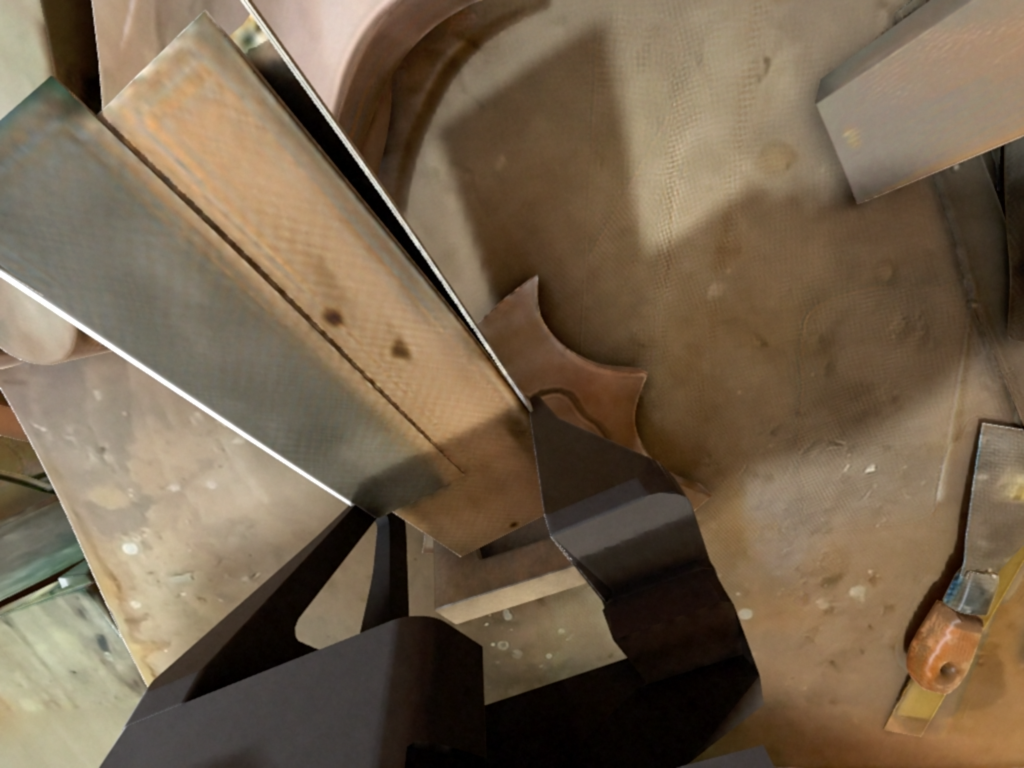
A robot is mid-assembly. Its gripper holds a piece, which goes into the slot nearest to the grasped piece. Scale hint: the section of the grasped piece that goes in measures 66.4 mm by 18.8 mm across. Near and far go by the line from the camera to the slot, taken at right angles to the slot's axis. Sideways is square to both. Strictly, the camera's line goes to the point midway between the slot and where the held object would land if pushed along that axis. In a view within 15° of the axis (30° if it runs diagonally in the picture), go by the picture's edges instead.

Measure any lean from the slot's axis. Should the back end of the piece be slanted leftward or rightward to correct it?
It should be slanted rightward.
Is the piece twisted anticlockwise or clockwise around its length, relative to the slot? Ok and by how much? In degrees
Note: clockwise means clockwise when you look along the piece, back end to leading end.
anticlockwise, 1°
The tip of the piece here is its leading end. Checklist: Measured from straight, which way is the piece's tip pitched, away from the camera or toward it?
The tip is pitched 9° toward the camera.
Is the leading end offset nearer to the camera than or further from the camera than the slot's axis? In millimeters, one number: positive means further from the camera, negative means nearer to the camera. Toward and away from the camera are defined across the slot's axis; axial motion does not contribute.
-1.2
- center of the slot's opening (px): x=535, y=520
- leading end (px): x=516, y=510
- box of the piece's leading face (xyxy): [455, 465, 588, 557]
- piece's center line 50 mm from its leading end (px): x=448, y=445
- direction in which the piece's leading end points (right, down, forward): [0.49, 0.67, 0.55]
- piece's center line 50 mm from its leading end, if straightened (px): x=480, y=443
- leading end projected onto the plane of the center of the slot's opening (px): x=526, y=528
